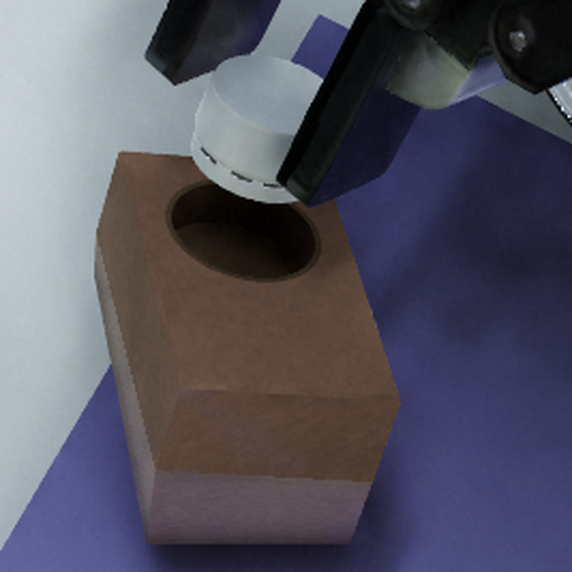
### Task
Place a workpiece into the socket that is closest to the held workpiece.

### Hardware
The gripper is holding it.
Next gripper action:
Tilt the workpiece's back end 3 degrees to the near side, pivoting on its leading end. Move the workpiece 1.6 mm right. Then slide it straight in.
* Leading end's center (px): [253, 163]
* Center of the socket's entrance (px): [243, 230]
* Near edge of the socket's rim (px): [230, 272]
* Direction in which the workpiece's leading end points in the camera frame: [-0.26, 0.79, 0.55]
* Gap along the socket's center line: 13.1 mm
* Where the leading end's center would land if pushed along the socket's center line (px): [233, 227]
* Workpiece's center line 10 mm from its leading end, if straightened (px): [269, 112]
